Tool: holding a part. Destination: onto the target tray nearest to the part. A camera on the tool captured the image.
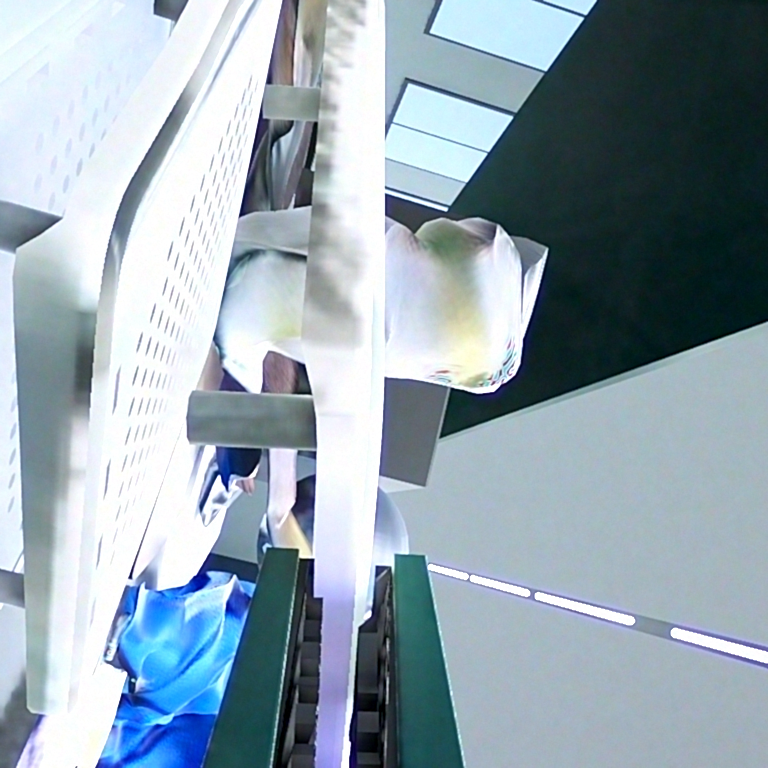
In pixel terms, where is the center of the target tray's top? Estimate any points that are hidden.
[190, 306]
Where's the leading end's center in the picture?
[247, 410]
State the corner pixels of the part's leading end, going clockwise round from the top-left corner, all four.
[265, 77], [274, 407], [227, 757], [183, 417]
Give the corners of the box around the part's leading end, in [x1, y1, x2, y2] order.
[183, 77, 274, 757]
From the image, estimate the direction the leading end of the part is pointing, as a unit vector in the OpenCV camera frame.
[-1.00, -0.05, -0.05]
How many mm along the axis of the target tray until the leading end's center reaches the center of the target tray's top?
16 mm
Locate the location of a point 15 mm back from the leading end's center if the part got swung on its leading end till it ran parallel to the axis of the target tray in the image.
[326, 431]
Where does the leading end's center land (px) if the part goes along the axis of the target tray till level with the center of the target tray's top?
[162, 388]
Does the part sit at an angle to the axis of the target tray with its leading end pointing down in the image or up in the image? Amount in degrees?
12° down
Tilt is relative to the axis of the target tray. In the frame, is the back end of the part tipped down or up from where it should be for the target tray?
up
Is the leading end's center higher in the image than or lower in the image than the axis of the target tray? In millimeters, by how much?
16 mm lower
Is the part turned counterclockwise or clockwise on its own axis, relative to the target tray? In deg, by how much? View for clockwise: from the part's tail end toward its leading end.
0°
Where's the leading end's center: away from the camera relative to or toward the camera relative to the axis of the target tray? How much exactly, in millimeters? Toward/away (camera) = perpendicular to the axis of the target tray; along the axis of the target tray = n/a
9 mm toward
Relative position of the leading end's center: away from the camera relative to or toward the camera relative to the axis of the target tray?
Toward
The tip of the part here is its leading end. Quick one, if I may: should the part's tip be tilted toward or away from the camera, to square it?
Toward
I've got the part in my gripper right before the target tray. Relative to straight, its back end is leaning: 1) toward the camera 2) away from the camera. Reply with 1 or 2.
1
